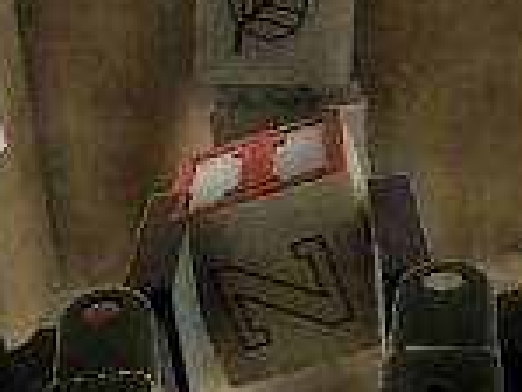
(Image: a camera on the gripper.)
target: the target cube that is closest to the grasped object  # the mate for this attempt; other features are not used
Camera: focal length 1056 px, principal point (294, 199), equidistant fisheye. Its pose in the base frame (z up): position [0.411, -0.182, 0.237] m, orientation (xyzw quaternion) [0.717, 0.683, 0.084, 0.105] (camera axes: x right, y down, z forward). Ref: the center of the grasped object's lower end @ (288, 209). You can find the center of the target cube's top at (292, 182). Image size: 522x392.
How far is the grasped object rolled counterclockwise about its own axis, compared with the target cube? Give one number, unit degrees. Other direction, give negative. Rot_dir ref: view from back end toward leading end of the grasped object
16
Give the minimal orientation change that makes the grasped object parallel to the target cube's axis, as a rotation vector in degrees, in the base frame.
[1, -7, 0]
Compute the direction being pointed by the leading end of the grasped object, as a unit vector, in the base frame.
[-0.12, -0.01, -0.99]
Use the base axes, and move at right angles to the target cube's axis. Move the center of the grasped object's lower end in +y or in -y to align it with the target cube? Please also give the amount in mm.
+y, 0.2 mm
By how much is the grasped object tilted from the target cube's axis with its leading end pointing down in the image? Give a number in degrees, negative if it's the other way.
-7
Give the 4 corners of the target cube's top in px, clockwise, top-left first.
(208, 109), (368, 102), (373, 251), (219, 258)
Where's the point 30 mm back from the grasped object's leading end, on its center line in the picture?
(286, 286)
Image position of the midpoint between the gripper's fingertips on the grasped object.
(285, 242)
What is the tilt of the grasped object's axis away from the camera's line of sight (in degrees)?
23°
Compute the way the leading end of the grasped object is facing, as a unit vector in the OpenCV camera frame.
[0.01, -0.38, 0.92]
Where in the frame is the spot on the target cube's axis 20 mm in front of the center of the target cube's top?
(289, 210)
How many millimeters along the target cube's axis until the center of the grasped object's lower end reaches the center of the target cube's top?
Unclear when looking along the axis: probably 15 to 36 mm. A side view would settle it.
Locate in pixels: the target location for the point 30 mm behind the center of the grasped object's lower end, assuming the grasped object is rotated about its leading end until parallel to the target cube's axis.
(283, 264)
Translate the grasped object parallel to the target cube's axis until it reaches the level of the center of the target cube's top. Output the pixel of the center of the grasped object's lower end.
(291, 183)
